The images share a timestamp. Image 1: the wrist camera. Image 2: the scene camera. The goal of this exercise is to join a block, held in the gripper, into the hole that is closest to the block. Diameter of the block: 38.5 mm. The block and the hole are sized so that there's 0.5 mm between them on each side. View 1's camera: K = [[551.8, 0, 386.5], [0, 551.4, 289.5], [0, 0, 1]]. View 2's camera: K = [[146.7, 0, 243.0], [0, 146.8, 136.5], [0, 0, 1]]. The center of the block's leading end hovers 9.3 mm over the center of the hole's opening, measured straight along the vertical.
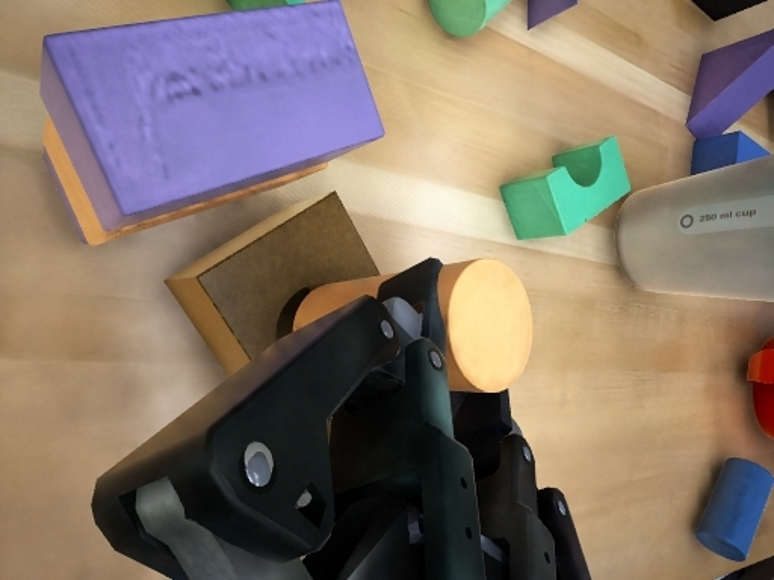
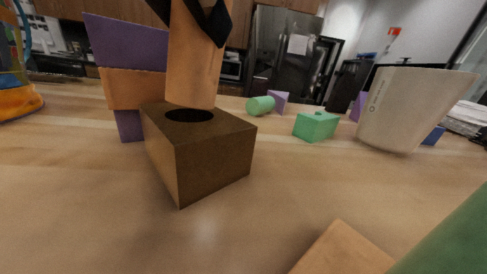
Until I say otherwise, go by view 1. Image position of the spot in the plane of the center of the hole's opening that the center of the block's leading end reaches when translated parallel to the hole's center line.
x=323, y=331
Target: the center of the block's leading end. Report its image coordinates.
x=334, y=332
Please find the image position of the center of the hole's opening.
x=322, y=332
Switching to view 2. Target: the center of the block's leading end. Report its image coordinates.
x=190, y=103
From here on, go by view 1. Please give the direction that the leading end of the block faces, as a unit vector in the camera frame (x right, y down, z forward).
[-0.66, 0.09, 0.74]
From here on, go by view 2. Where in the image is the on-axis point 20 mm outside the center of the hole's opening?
x=189, y=90
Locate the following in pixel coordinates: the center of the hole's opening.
x=190, y=114
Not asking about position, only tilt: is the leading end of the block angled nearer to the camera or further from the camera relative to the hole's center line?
nearer
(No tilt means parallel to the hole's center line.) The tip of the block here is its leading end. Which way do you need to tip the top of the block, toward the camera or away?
toward
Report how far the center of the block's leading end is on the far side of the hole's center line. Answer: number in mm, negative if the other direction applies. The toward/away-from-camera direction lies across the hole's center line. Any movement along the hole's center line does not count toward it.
0.1
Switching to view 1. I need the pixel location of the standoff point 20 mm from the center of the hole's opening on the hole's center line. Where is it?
x=347, y=335
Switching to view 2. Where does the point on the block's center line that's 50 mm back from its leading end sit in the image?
x=199, y=35
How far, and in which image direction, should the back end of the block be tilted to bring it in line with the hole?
8° to the left
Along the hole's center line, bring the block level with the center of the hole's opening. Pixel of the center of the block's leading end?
x=191, y=114
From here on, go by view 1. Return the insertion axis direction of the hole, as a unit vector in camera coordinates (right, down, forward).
[-0.56, 0.01, 0.83]
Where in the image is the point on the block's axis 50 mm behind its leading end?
x=429, y=327
